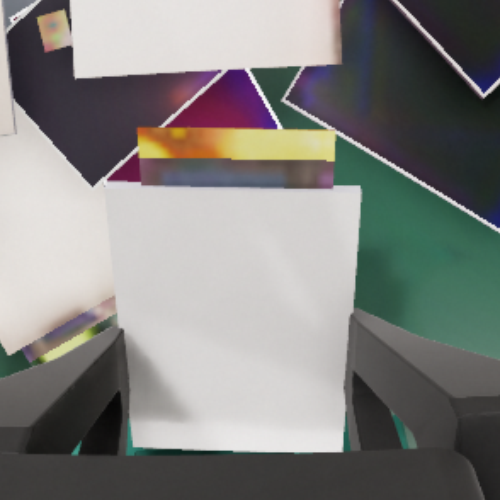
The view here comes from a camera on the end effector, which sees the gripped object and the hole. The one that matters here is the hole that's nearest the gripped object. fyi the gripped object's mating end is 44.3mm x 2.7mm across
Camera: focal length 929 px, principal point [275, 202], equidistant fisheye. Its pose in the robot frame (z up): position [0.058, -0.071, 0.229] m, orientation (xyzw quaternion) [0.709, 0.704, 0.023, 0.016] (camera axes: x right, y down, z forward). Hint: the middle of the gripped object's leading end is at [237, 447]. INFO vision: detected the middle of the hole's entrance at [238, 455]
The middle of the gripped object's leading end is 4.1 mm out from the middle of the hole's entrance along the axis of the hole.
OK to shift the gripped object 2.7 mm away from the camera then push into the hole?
No. Swing the gripped object's back end 11° away from the camera, pivoting on its leading end. Then make that move, and guide it straight in.
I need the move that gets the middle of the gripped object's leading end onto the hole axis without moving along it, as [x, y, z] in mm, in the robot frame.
[-0.8, 0.0, -2.6]
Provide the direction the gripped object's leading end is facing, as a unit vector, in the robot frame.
[0.88, -0.02, -0.47]
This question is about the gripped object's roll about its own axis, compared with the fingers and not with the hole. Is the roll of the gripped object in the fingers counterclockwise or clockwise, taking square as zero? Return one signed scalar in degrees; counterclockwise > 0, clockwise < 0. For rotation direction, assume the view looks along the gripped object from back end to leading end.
-4
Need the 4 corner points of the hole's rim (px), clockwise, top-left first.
[135, 450], [341, 449], [342, 458], [133, 459]
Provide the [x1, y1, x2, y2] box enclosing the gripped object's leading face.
[135, 438, 339, 453]
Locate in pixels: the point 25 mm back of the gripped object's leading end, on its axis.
[236, 358]
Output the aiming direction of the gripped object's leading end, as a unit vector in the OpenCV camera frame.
[-0.02, 0.86, 0.52]
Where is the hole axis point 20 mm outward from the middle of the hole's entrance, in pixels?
[235, 376]
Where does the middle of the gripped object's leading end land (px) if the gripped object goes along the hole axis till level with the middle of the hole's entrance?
[237, 462]
